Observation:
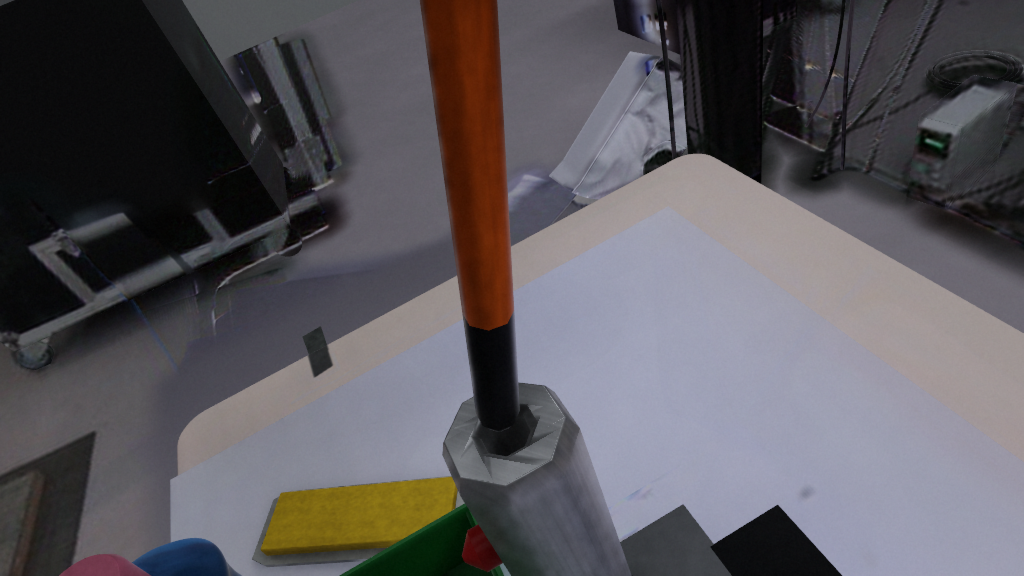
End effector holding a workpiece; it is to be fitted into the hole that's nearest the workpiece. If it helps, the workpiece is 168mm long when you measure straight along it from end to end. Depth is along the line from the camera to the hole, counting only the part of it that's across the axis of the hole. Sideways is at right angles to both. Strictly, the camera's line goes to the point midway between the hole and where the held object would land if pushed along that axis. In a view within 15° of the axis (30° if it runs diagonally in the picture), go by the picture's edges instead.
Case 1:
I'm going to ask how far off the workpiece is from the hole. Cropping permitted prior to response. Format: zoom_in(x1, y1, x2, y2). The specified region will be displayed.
zoom_in(390, 300, 600, 510)
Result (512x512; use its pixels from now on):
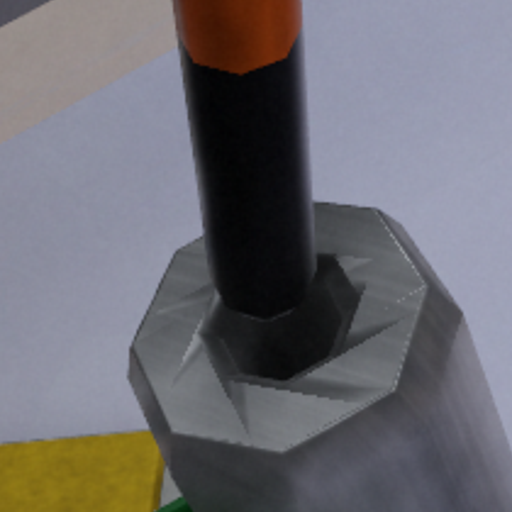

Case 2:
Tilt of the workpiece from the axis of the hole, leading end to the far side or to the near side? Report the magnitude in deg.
6° to the far side

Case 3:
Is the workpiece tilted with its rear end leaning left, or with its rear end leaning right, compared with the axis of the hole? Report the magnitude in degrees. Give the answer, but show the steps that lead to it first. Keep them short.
Leading end at (265, 297)
20 mm back along its center line: (247, 113)
If it were straight, that would be at (176, 114)
The difference has a component of 64.7 px right
At about 15.87 px/mm, that's 64.7 / 15.87 = 4.1 mm
Its rear end leans asin(4.1 / 20) = 12° that way, so its leading end points left
Final answer: 12° right
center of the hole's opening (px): (277, 314)
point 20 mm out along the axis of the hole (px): (191, 137)
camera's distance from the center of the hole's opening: 11.6 cm
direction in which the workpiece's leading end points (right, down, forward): [0.04, 0.72, 0.69]
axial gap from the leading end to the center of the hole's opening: 2.4 mm
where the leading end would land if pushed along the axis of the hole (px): (274, 316)
